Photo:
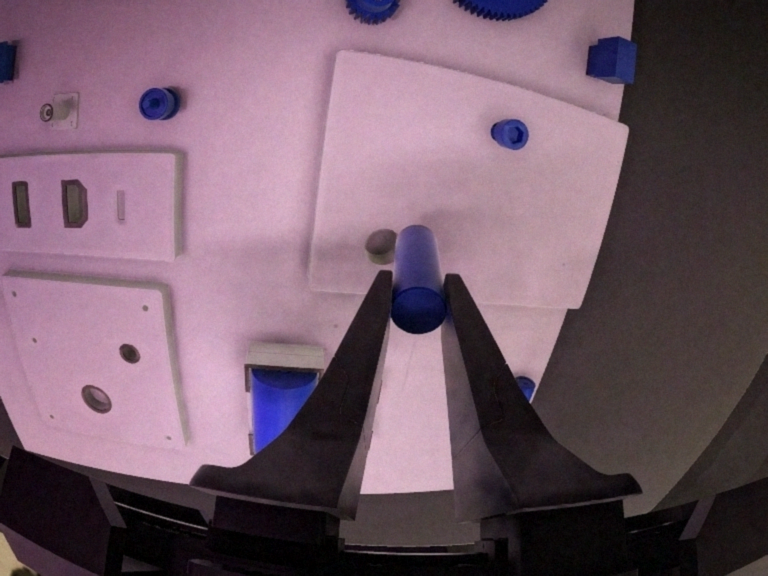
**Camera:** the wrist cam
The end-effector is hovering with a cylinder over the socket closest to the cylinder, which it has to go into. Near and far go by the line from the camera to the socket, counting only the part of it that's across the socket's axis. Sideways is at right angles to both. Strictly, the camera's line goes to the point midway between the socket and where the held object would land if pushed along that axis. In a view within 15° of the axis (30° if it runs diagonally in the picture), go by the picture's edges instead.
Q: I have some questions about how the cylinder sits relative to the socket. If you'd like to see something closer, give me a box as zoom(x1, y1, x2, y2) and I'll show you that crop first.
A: zoom(350, 160, 540, 350)
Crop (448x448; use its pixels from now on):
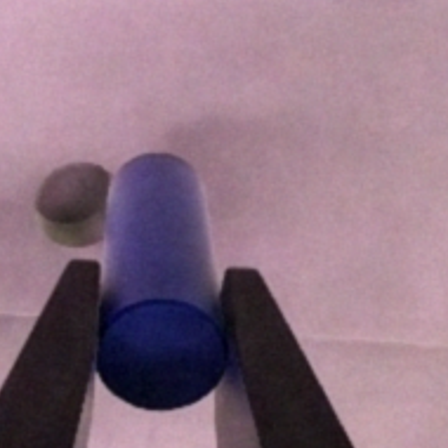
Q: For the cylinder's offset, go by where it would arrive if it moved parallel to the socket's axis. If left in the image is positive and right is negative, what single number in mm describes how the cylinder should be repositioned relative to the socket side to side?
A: +13 mm
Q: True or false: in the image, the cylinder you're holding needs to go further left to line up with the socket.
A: True
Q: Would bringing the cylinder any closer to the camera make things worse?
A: Yes
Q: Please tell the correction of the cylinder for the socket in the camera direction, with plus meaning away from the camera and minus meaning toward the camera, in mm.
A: +2 mm
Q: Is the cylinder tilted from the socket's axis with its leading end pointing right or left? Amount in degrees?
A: 13 deg right
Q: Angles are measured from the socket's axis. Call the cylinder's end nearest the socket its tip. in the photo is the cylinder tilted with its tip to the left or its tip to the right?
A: right
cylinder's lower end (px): x=156, y=196
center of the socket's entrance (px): x=79, y=205
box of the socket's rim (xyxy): [34, 162, 123, 247]
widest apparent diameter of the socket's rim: 89 px
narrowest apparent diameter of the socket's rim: 83 px
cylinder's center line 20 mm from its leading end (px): x=157, y=248
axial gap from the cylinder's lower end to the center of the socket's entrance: 20 mm
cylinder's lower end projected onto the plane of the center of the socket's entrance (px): x=132, y=163
